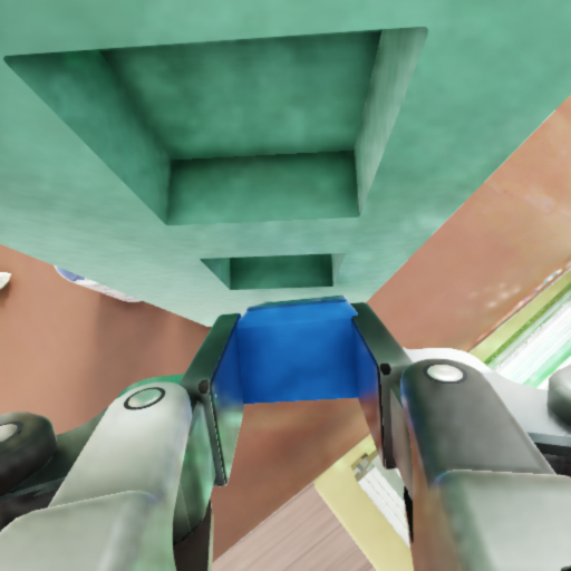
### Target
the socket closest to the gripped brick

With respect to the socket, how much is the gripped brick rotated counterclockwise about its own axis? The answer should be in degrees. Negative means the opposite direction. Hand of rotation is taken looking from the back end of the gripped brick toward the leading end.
+6
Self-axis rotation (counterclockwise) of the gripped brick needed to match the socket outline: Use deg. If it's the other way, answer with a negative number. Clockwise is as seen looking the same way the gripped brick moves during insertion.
-6
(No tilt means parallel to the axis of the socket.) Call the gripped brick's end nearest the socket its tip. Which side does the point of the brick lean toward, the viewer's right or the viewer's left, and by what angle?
The viewer's left, 4°
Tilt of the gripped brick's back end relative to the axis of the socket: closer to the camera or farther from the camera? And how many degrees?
Farther, 13°
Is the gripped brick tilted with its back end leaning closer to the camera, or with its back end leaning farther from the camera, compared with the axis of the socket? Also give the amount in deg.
Farther, 13°
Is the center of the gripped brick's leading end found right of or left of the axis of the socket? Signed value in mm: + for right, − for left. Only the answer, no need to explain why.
+6
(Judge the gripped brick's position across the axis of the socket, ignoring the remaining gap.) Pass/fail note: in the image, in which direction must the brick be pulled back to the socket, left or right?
Left
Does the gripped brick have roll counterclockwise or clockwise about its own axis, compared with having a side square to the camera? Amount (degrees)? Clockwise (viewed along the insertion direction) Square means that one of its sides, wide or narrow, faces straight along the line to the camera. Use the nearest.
Counterclockwise, 7°
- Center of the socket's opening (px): (277, 274)
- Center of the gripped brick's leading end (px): (299, 300)
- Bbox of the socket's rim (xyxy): [199, 252, 345, 290]
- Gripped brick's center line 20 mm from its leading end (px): (306, 369)
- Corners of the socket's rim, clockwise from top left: (199, 258), (345, 252), (333, 286), (230, 290)
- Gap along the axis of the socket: 9 mm
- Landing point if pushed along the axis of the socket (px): (298, 272)
